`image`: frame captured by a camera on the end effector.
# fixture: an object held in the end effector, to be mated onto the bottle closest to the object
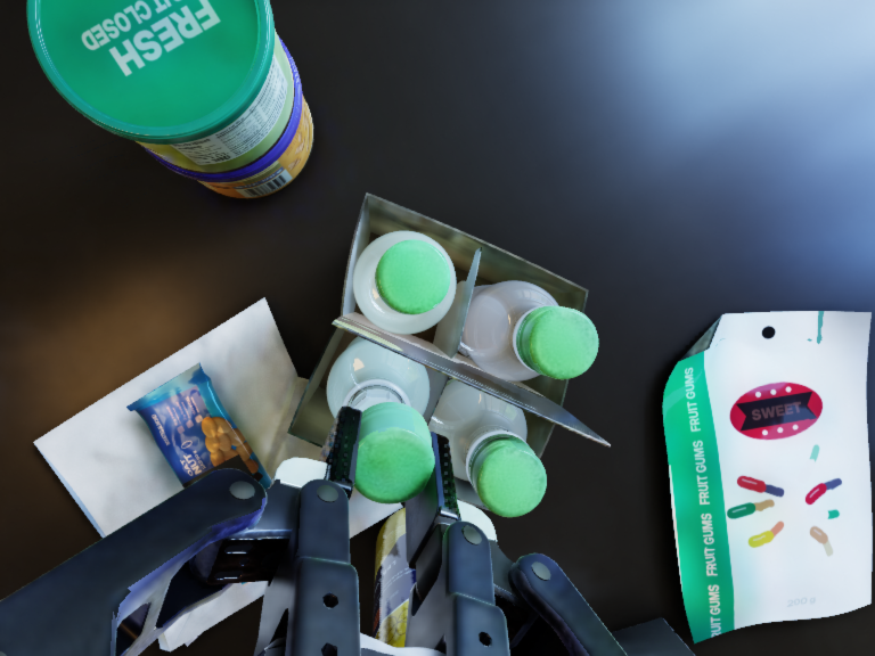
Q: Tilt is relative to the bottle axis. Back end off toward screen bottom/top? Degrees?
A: Toward screen bottom, 12°

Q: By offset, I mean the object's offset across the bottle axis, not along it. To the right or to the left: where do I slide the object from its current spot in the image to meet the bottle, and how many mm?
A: To the left, 4.5 mm

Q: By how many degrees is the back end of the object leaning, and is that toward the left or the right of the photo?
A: 3°, toward the right.

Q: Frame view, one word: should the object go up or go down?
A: up
